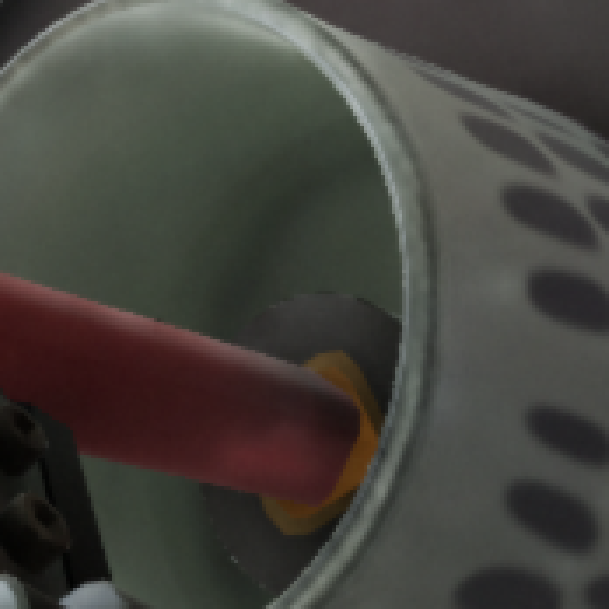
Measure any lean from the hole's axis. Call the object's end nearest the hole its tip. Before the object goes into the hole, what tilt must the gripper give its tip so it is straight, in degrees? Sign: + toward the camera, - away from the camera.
+3°

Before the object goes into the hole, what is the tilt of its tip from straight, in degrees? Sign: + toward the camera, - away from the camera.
-3°

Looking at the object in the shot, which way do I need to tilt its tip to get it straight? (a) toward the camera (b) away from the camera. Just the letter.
a

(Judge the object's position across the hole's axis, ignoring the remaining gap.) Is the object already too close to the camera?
Yes

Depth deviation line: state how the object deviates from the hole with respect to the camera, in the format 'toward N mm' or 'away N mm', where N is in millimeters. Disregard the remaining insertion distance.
toward 5.8 mm

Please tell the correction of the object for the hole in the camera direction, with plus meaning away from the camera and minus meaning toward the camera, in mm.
+5.8 mm

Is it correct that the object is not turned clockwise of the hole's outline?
Yes

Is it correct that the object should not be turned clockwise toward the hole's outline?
No

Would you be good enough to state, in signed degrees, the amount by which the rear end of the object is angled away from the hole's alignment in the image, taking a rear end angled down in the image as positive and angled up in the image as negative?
+2°

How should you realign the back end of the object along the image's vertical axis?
Tilt it up

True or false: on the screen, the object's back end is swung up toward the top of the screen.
False
